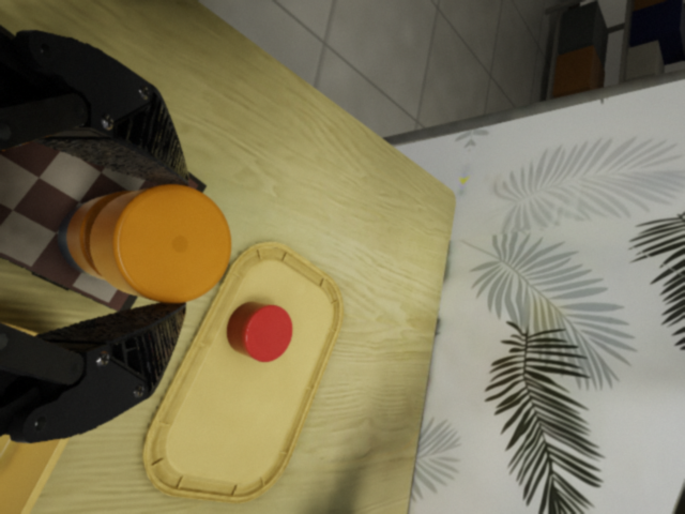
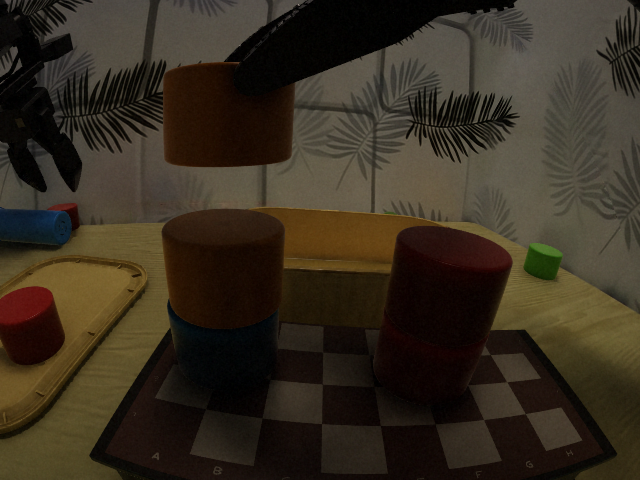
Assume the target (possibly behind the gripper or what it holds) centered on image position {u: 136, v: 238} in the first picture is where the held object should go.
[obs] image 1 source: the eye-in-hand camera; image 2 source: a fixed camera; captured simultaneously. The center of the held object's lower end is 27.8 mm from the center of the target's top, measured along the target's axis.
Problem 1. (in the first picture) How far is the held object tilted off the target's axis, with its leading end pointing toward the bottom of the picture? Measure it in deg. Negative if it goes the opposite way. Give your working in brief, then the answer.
Leading end at (148, 243)
30 mm back along its center line: (173, 244)
If it were straight, that would be at (171, 244)
The difference has a component of 0.2 px toward the top of the picture
At about 2.15 px/mm, that's 0.2 / 2.15 = 0.1 mm
Its rear end leans asin(0.1 / 30) = 0° that way
Answer: 0
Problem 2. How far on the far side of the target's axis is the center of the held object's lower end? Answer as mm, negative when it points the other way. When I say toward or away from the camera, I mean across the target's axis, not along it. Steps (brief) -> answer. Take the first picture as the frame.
The first picture: leading end at (148, 243), target at (136, 238)
The second picture: leading end at (227, 158), target at (223, 223)
Let g be the gap along the axis, d the offset away from the first picture's camera, and s the offset downward in the first picture
s ≈ 2.7 mm
In the first picture it looks 5.7 mm out along the axis: 0.3 g + 0.95 d - 0.02 s = 5.7
In the second picture it looks 27.5 mm out along the axis: 0.95 g - 0.07 d + 0.29 s = 27.5
Solving: g = 27.9 mm, d = -2.8 mm
Answer: -2.8
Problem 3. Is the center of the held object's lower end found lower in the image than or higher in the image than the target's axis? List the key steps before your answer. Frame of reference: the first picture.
Leading end at (148, 243), target at (136, 238)
Gap along the axis ≈ 27.8 mm
Pushed straight on, it lands at (131, 243)
Its miss has a component of 4.7 px toward the bottom of the picture
Scale that way ≈ 1.76 px/mm
Offset = 4.7 / 1.76 = 2.7 mm
Answer: lower
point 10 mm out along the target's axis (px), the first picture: (142, 238)
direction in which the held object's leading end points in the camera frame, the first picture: [-0.72, -0.03, 0.69]
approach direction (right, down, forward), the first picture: [-0.70, -0.04, 0.71]
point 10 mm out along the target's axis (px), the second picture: (222, 201)
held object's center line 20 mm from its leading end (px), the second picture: (228, 111)
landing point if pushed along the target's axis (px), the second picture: (227, 221)
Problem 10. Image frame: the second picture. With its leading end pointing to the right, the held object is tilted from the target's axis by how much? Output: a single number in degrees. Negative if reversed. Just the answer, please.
1
